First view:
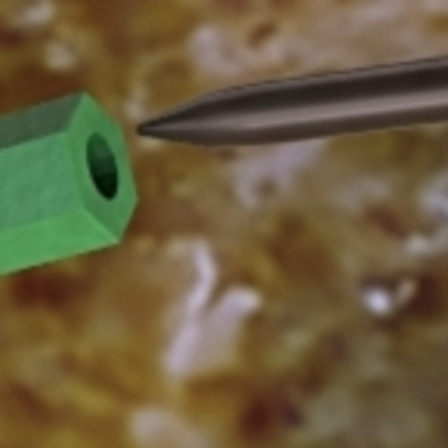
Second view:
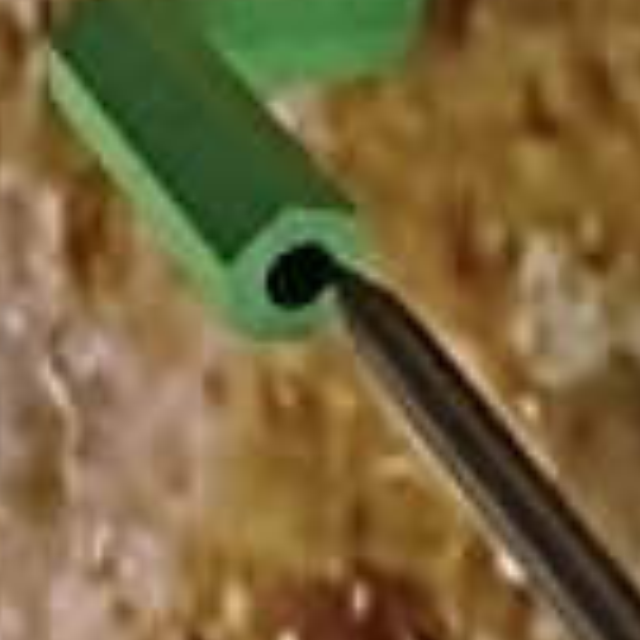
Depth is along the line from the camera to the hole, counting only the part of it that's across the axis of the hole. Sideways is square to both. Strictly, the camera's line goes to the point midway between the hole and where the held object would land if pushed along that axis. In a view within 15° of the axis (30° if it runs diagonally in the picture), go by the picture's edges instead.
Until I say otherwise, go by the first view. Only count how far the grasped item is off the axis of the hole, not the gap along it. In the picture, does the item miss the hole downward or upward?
It misses upward in the picture.
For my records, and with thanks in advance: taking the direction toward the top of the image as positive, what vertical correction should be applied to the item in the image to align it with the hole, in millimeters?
-2.3 mm
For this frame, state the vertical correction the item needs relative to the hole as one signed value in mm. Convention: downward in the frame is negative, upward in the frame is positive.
-2.3 mm
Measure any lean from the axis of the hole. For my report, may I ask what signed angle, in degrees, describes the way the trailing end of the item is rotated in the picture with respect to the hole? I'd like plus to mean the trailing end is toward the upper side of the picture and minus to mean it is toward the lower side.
-8°
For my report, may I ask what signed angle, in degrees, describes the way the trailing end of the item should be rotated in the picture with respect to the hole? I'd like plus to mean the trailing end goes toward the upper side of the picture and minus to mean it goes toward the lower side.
+8°
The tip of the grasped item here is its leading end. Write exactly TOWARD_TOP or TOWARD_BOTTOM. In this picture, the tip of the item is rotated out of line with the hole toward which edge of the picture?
TOWARD_TOP
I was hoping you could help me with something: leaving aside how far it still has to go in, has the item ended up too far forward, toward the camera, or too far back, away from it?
back
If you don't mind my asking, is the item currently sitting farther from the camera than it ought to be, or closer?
farther
